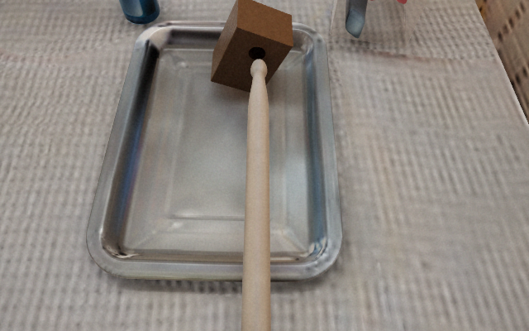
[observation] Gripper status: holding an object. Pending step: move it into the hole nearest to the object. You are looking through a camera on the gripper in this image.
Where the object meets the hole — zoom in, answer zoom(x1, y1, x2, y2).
zoom(210, 20, 310, 120)
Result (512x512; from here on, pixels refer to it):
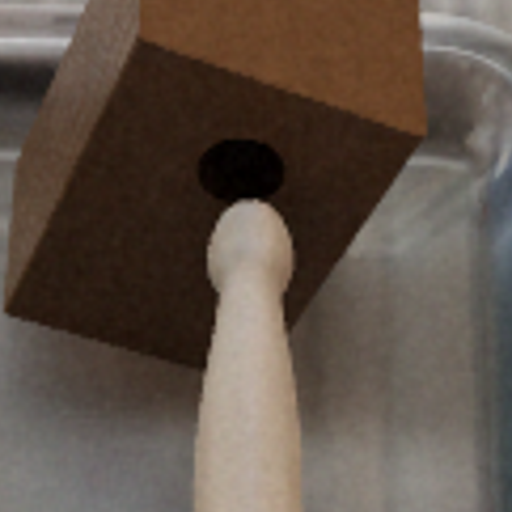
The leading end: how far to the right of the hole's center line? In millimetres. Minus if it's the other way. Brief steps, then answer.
Leading end at (251, 212), hole at (241, 171)
Gap along the axis ≈ 8.5 mm
Pushed straight in, it lands at (251, 173)
Its miss has a component of 10.4 px to the right
Scale that way ≈ 6.13 px/mm
Offset = 10.4 / 6.13 = 1.7 mm
Final answer: 1.7
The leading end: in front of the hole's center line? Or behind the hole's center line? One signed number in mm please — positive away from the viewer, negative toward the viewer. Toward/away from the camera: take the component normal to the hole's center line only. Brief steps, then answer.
Leading end at (251, 212), hole at (241, 171)
Gap along the axis ≈ 8.5 mm
Pushed straight in, it lands at (251, 173)
Its miss has a component of 1.4 px away from the viewer
Scale that way ≈ 4.49 px/mm
Offset = 1.4 / 4.49 = 0.3 mm
Final answer: 0.3
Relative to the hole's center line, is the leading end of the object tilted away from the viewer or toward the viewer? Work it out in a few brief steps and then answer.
If it were straight, the object would be seen about 46° from end-on
It's seen about 40° from end-on
Its rear end leans 46 - 40 = 6° toward the viewer, so its leading end points away from the viewer
Final answer: Away
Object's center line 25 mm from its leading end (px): (250, 321)
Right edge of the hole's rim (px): (285, 172)
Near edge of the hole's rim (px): (241, 138)
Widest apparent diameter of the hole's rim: 89 px
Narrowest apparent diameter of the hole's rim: 65 px
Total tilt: 6°
